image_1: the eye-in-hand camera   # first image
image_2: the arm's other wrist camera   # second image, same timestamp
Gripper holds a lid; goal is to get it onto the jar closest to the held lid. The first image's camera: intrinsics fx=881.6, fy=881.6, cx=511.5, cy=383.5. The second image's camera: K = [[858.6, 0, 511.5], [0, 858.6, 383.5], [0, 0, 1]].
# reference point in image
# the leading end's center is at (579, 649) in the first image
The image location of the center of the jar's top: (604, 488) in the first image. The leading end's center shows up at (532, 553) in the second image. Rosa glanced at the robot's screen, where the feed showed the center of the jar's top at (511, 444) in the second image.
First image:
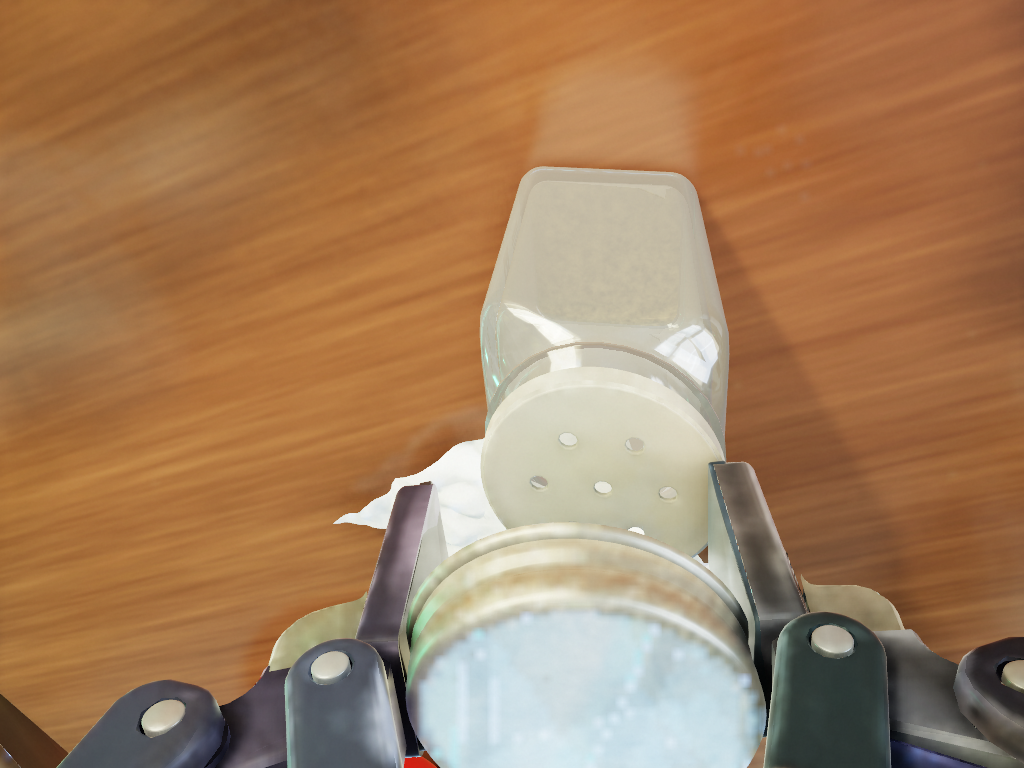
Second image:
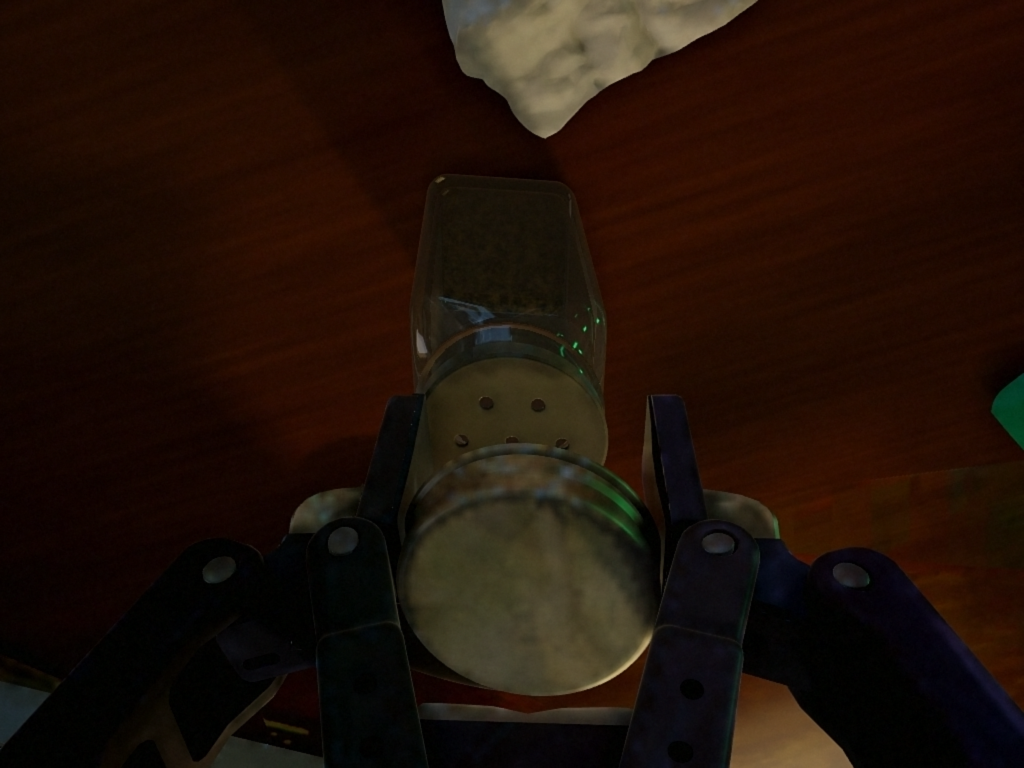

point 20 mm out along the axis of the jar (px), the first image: (599, 576)
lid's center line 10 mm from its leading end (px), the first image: (582, 714)
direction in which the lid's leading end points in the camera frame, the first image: [0.03, -0.56, 0.83]
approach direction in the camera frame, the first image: [0.12, -0.55, 0.83]
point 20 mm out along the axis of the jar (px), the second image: (516, 502)
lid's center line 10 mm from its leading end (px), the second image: (531, 592)
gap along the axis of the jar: 33.9 mm
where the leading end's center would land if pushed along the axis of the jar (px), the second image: (520, 445)
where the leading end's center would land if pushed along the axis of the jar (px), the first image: (591, 486)
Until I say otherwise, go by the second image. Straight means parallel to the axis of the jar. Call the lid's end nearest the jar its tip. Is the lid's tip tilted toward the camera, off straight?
No.
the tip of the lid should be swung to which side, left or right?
left
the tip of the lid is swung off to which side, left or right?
right
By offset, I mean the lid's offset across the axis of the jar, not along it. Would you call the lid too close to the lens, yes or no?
No
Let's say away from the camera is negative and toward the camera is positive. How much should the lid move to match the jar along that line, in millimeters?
+0.6 mm
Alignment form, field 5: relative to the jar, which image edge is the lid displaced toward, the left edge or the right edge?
Right edge
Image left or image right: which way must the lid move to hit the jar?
Image left
